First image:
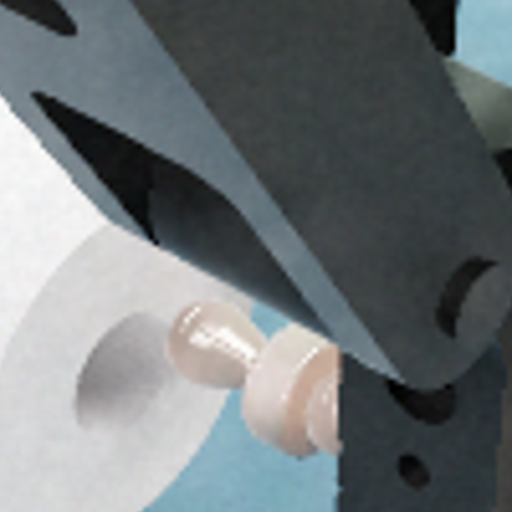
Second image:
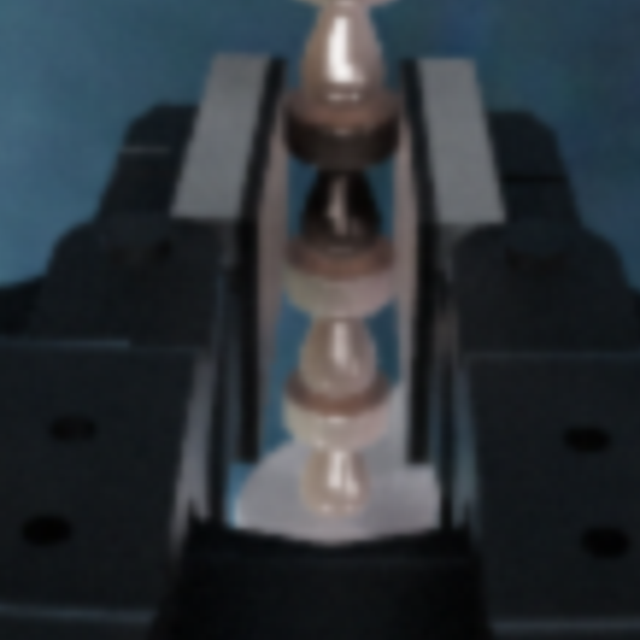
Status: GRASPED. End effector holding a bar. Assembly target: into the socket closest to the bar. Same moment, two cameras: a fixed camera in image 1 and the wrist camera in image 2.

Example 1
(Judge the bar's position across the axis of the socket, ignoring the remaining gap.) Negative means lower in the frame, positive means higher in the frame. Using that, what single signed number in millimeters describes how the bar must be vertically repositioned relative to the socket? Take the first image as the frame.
-6 mm
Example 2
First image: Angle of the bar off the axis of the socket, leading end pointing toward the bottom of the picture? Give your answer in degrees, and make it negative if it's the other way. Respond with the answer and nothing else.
2
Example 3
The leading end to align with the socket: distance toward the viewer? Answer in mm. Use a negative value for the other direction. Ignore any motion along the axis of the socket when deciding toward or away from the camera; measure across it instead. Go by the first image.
3
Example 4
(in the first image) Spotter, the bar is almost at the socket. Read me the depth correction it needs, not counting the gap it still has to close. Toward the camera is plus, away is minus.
+3 mm
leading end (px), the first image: [186, 331]
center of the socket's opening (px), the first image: [123, 375]
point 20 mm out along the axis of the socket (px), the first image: [298, 478]
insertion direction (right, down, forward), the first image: [-0.76, -0.45, 0.47]
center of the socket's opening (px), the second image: [397, 504]
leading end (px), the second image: [335, 504]
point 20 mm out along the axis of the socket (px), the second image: [403, 347]
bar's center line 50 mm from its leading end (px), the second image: [342, 79]
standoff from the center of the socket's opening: 1 mm
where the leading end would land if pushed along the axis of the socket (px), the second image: [335, 514]
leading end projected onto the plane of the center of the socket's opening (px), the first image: [175, 325]
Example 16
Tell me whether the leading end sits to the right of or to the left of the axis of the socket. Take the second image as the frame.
left
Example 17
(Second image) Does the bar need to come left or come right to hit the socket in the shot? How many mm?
Right, 7 mm
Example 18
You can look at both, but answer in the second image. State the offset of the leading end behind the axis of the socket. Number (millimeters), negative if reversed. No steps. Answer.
-2
